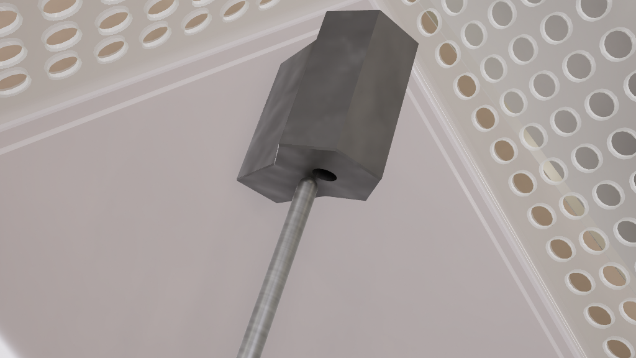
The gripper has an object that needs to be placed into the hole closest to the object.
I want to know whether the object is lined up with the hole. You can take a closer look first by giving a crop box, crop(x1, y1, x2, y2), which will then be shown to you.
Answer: crop(220, 150, 370, 300)
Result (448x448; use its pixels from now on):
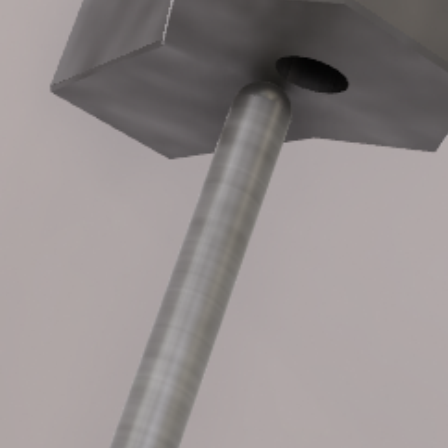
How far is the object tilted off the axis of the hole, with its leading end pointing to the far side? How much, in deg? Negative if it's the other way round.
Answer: 0
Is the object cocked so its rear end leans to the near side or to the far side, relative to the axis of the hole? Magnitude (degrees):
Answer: 0 degrees
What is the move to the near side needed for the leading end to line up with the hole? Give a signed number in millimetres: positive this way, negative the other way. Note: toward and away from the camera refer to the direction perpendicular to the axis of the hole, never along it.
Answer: 4.3
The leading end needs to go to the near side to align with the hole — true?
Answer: Yes
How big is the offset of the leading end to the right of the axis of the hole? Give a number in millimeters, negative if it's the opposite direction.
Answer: -2.9
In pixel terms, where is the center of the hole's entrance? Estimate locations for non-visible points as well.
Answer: (311, 75)
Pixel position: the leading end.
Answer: (270, 85)
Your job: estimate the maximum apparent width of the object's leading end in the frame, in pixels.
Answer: 56
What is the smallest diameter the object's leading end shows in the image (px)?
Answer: 22
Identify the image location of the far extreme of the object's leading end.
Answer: (267, 95)
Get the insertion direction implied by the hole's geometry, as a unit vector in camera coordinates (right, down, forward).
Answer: [0.28, -0.88, 0.39]
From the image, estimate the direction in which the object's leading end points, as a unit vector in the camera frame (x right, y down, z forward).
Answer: [0.30, -0.87, 0.40]
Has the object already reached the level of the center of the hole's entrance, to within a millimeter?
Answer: Yes
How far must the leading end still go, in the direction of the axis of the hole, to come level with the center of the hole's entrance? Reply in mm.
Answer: 0.1 mm
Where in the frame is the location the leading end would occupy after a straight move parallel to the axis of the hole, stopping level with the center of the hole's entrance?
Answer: (271, 84)
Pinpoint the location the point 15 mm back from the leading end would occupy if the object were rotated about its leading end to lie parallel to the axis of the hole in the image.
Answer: (215, 252)
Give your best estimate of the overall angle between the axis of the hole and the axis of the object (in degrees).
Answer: 1
